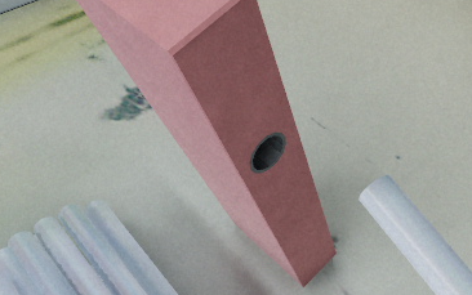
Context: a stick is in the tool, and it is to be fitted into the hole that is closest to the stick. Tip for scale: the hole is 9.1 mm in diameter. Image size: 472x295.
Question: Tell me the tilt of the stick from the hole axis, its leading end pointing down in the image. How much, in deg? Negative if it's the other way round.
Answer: -13
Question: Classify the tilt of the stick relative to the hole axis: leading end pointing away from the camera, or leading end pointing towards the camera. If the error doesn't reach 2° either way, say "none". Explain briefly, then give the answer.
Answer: If it were straight, the stick would be seen about 70° from end-on
It's seen about 76° from end-on
Its tail end leans 76 - 70 = 6° away from the camera, so its leading end points towards the camera
So: towards
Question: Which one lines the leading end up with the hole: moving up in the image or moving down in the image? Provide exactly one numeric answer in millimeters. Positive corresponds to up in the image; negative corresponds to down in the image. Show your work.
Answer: Leading end at [373, 187], hole at [268, 153]
Gap along the axis ≈ 24.7 mm
Pushed straight in, it lands at [287, 124]
Its miss has a component of 34.9 px up in the image
Scale that way ≈ 4.52 px/mm
Offset = 34.9 / 4.52 = 7.7 mm
So: -7.7
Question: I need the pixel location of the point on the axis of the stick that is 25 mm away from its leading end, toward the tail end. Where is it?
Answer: [459, 289]
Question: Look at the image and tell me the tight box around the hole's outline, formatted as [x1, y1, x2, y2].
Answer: [253, 135, 282, 169]
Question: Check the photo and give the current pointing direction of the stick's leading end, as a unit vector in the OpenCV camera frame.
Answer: [-0.58, -0.75, 0.32]
